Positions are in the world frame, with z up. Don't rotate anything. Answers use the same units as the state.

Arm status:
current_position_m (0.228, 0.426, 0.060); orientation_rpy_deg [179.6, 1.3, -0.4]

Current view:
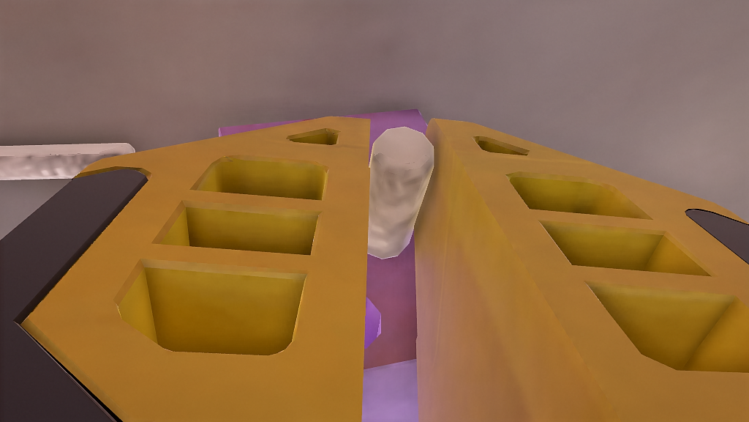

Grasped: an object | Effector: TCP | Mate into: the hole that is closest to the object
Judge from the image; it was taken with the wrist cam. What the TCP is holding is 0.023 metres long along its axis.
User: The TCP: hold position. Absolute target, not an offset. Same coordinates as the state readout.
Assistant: (0.228, 0.426, 0.060)
